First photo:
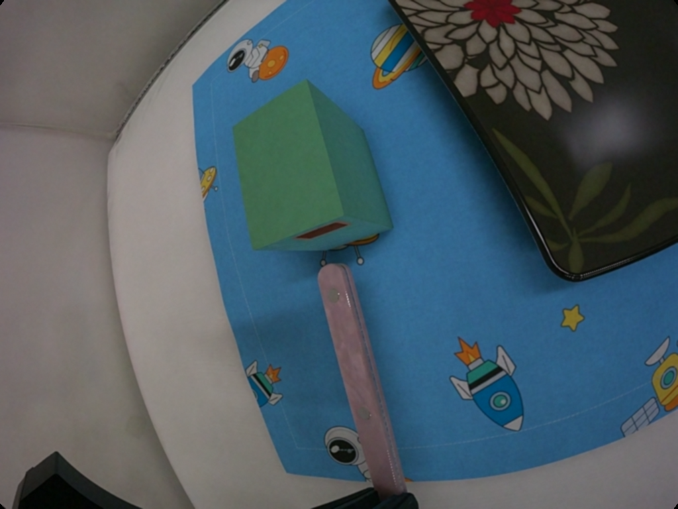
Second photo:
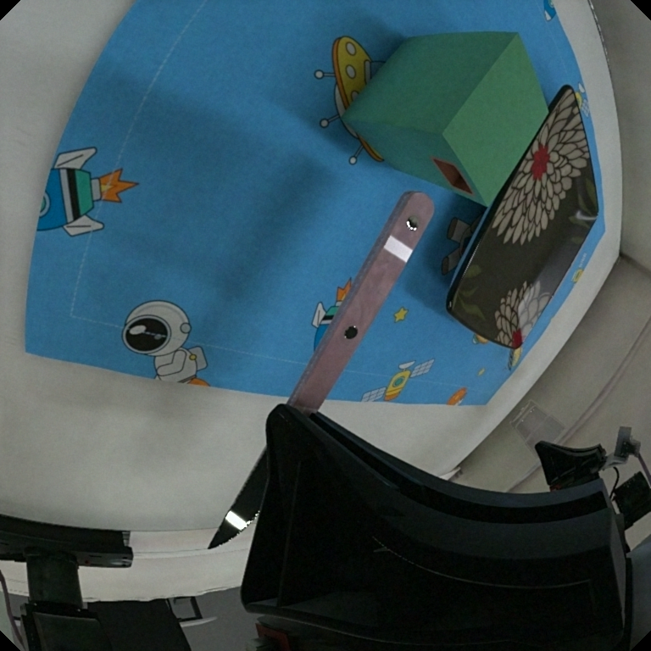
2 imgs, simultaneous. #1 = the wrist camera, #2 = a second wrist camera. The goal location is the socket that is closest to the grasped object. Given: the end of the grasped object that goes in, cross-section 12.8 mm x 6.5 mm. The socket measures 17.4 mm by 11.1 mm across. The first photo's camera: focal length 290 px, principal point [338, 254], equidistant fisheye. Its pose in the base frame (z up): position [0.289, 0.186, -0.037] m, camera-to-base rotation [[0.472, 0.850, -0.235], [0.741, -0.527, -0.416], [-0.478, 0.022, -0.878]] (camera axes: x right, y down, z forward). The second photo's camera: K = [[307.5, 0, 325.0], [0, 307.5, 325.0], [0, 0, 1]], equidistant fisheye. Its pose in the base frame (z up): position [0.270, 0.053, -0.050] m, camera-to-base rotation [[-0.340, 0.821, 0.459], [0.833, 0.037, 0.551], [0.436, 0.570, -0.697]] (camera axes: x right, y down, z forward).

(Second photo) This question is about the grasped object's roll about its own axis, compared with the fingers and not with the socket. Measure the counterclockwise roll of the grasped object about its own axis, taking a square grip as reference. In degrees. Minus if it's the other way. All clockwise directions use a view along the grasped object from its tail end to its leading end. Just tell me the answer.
+6
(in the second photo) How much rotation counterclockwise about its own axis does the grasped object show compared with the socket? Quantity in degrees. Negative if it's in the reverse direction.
+13
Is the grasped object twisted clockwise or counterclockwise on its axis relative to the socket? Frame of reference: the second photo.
counterclockwise
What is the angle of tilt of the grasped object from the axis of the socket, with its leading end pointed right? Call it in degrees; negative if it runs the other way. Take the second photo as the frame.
-7
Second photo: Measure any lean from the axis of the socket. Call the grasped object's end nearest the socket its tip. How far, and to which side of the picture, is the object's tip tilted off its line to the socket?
7° to the left
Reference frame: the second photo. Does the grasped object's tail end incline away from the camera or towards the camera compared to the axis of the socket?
towards
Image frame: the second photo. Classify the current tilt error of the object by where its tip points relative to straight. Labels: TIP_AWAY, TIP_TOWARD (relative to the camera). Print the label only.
TIP_AWAY
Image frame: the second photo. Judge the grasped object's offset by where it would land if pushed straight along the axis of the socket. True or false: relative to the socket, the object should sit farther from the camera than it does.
False
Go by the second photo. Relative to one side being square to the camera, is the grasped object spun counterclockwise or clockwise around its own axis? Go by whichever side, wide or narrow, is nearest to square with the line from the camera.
clockwise
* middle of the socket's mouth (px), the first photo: [321, 231]
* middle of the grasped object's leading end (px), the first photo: [331, 264]
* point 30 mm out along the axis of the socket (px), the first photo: [342, 311]
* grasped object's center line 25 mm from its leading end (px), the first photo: [347, 328]
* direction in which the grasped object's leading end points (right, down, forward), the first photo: [-0.25, -0.94, 0.23]
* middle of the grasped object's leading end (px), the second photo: [423, 194]
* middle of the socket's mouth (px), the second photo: [453, 176]
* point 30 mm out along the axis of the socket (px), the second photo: [408, 240]
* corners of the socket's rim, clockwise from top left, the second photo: [431, 158], [455, 165], [473, 194], [452, 185]
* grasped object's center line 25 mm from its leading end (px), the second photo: [391, 252]
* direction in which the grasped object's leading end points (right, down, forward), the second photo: [0.47, -0.85, -0.25]
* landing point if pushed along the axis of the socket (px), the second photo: [440, 169]
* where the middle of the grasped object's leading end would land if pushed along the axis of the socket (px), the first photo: [323, 233]
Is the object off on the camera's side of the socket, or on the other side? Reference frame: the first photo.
the other side
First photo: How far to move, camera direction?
6 mm toward the camera.
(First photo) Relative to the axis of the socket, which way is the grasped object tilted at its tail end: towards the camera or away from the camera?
towards
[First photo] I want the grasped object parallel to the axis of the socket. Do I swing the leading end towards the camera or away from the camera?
towards
